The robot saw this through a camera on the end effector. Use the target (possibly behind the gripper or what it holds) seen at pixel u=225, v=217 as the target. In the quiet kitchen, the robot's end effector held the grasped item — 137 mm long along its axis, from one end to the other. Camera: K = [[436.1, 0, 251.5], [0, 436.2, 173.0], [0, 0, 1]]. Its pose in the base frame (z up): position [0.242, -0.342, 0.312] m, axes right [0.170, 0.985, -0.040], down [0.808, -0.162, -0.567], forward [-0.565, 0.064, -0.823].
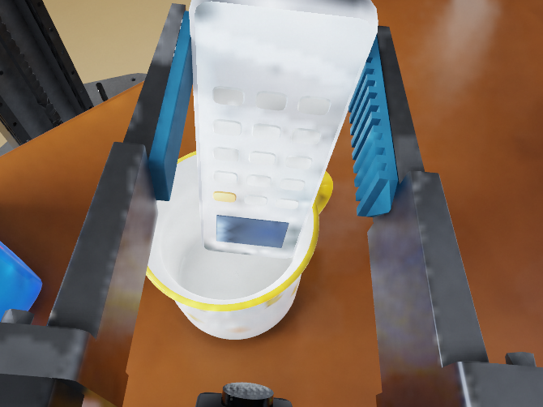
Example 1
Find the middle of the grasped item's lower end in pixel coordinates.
(248, 245)
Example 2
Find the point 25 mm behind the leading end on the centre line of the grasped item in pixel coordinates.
(251, 220)
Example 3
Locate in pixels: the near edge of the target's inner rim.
(237, 303)
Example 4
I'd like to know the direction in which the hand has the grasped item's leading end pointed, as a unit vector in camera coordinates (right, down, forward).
[-0.07, 0.56, 0.82]
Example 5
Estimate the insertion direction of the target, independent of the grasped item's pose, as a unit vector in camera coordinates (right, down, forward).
[0.04, 0.57, 0.82]
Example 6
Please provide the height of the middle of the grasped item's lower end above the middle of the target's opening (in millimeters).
16
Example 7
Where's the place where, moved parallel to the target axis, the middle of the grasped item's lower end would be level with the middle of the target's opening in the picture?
(249, 258)
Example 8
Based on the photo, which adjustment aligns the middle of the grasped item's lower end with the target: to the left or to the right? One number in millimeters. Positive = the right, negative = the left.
-9
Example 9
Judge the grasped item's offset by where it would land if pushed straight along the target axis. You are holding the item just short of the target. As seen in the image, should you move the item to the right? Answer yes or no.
No
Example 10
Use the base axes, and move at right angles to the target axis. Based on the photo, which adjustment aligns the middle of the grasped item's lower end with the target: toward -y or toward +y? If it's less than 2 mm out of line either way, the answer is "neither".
-y
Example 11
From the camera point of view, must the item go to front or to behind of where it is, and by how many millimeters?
To behind, 27 mm
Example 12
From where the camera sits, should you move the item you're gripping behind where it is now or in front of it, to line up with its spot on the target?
Behind
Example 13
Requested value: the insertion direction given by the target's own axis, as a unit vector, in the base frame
[0.00, 0.00, -1.00]
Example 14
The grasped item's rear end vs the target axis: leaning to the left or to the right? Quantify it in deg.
6° right
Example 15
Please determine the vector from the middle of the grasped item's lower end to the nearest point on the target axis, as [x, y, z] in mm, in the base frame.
[-26.7, -9.0, 0.0]
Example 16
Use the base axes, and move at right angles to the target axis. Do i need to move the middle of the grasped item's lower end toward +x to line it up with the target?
no
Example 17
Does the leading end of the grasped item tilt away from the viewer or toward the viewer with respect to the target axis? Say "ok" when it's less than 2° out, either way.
ok
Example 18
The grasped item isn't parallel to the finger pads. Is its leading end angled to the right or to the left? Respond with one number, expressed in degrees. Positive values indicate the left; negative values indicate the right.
0
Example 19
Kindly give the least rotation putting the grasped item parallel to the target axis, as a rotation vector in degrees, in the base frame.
[6, -1, 0]
